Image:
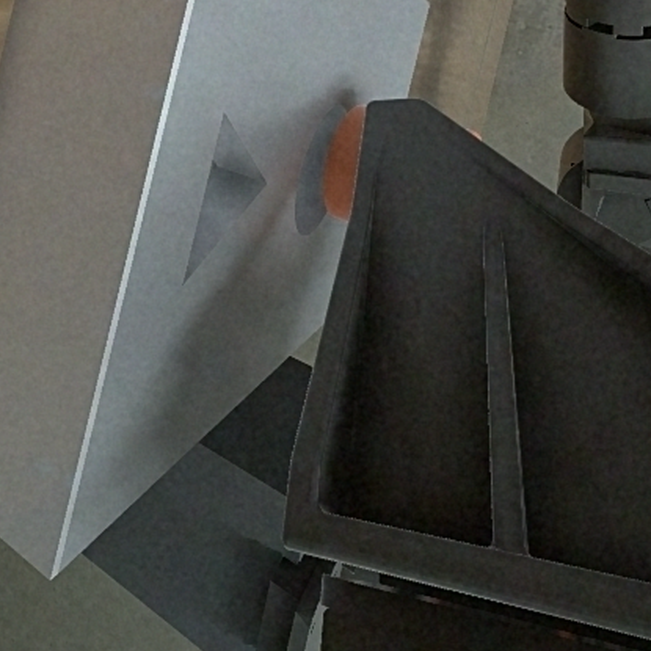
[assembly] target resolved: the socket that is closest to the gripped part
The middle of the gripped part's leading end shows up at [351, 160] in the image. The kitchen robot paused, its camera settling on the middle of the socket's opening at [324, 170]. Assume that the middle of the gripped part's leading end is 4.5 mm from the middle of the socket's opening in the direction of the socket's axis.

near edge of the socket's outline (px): [302, 164]
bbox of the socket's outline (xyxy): [294, 105, 348, 235]
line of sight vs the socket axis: 73.1°
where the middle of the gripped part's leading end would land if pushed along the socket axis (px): [333, 155]
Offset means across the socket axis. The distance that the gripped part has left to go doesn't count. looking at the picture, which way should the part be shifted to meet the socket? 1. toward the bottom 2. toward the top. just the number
1
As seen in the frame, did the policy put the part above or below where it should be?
Above
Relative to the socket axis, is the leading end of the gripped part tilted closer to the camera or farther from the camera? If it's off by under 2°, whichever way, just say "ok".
farther
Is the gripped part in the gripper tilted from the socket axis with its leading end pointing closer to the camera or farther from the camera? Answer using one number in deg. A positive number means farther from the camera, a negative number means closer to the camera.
7.7
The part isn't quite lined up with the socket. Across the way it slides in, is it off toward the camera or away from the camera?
away
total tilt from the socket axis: 7.7°
